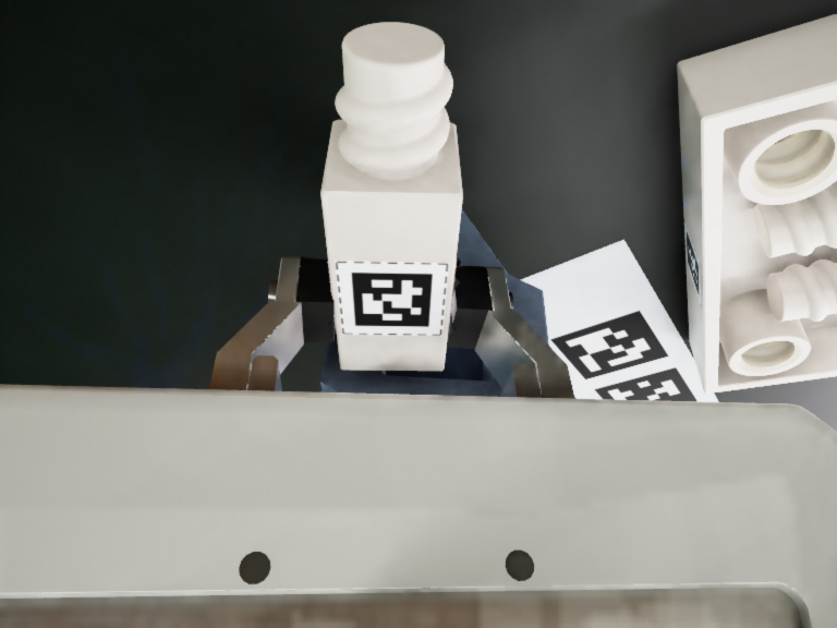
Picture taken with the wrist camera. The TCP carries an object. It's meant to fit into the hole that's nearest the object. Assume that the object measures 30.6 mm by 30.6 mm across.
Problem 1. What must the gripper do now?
Tilt the object's tail end 4 degrees towards the camera, pivoting on its leading end. Roll it 3 degrees clockwise, as seen from its tail end. Move the object 14.2 mm right and 3.3 mm away from the camera. Then slide it straight in.
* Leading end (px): (393, 332)
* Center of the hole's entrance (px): (439, 331)
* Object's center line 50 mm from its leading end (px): (393, 199)
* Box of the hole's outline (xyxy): [380, 287, 495, 381]
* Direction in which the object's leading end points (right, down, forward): [-0.03, 0.67, 0.74]
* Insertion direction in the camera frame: [-0.04, 0.61, 0.79]
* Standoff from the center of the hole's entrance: 3.0 mm
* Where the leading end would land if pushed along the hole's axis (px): (393, 337)
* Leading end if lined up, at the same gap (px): (439, 326)
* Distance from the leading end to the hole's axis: 14.6 mm
